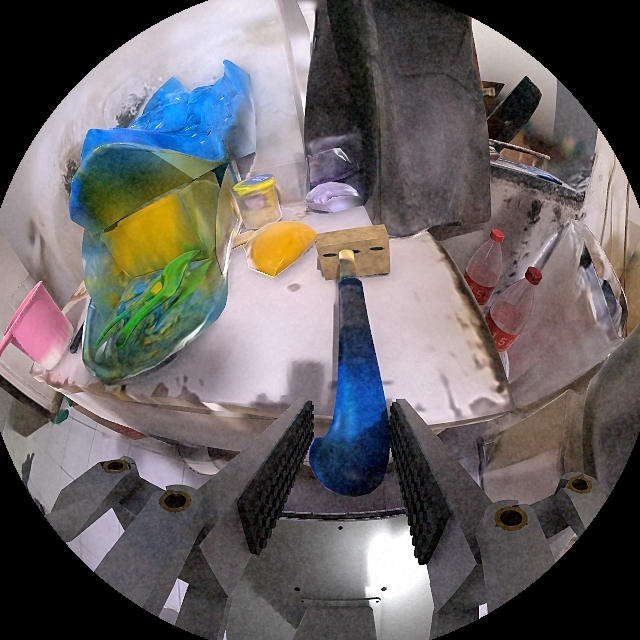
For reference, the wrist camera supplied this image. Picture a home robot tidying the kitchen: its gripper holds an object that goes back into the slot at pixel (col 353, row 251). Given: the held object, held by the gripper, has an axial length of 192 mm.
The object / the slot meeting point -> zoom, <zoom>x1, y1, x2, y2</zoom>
<zoom>300, 210, 400, 310</zoom>
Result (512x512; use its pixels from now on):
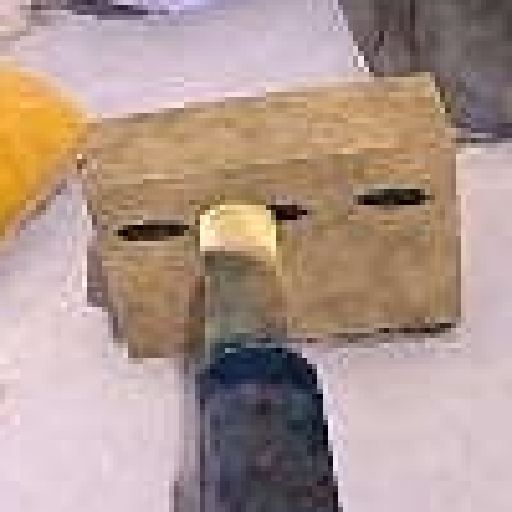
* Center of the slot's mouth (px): [272, 214]
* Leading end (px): [235, 204]
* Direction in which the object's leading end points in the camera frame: [0.04, -0.73, 0.68]
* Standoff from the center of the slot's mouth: 0.017 m
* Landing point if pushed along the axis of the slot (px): [232, 156]
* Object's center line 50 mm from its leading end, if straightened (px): [247, 387]
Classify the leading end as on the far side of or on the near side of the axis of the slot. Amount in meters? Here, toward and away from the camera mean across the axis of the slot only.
Near side, 0.014 m
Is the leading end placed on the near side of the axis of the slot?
Yes
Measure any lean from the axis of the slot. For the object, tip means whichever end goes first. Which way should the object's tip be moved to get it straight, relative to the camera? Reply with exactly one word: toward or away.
toward
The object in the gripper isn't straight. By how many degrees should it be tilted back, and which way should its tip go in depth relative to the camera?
3°, tip toward the camera
